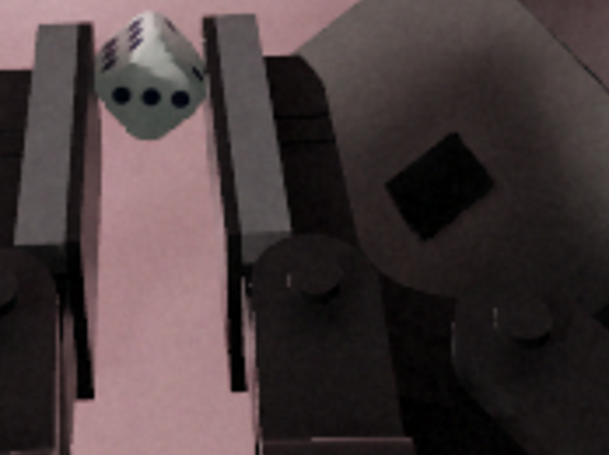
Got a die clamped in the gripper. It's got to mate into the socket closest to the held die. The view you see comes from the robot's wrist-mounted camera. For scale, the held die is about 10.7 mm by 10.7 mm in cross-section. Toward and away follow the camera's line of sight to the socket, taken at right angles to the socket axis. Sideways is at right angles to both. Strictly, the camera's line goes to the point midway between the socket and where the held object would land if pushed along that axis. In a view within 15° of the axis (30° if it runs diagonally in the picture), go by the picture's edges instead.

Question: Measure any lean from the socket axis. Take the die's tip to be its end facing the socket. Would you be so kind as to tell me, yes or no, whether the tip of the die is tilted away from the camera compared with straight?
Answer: No

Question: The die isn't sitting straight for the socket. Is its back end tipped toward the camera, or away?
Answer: Away

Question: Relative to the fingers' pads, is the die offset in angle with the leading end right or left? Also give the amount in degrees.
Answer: Right, 37 degrees

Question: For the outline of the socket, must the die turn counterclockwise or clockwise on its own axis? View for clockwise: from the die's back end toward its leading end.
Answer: Counterclockwise

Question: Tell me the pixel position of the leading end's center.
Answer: [177, 106]

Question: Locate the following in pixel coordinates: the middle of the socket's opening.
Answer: [438, 185]

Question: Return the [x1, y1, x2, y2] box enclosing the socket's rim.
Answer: [382, 129, 497, 245]

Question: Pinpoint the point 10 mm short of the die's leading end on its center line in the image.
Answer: [126, 48]

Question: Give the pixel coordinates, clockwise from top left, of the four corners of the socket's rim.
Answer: [382, 185], [454, 129], [497, 185], [420, 245]

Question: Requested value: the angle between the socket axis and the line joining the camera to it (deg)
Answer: 47 degrees

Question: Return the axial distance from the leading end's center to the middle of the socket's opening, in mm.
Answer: 32 mm

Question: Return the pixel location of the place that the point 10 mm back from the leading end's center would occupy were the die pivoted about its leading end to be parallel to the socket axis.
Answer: [132, 53]

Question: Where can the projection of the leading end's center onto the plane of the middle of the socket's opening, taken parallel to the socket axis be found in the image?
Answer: [311, 263]
